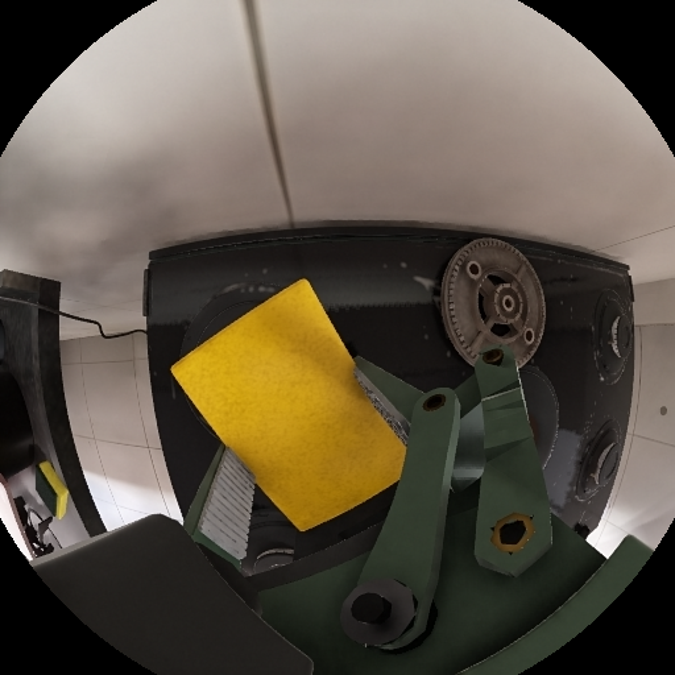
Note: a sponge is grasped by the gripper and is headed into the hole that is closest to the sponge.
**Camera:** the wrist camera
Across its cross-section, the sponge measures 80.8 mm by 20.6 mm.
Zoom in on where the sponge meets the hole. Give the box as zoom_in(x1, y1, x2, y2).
zoom_in(150, 250, 470, 570)
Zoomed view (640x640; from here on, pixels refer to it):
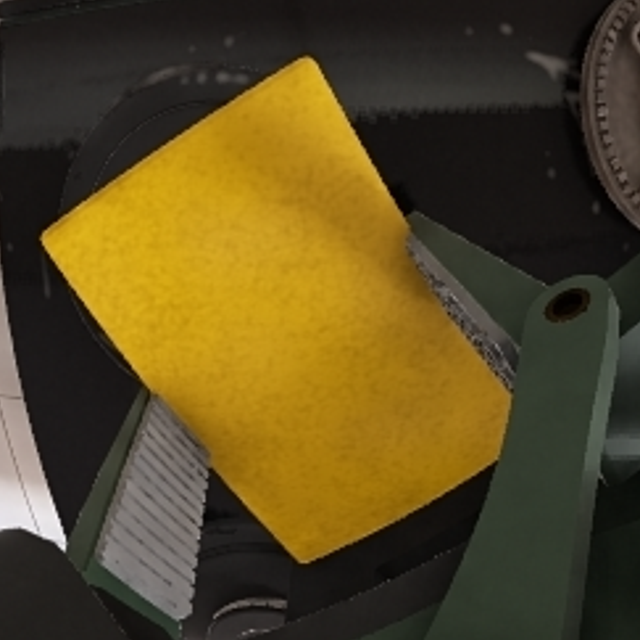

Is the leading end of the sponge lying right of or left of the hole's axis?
left

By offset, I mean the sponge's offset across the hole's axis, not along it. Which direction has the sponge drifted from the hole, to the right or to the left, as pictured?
It has drifted to the left.

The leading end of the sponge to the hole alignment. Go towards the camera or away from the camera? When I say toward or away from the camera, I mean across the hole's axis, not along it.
towards

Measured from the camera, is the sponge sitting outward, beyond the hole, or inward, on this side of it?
Outward

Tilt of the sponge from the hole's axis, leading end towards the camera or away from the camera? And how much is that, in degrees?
away, 5°

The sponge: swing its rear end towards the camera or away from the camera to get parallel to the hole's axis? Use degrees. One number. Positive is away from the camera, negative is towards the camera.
+5
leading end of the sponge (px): (413, 490)
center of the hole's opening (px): (487, 528)
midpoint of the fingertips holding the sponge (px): (297, 325)
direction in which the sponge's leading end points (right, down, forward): [0.52, 0.85, 0.12]
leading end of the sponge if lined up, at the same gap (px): (447, 479)
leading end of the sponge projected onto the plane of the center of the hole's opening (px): (453, 538)
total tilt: 5°
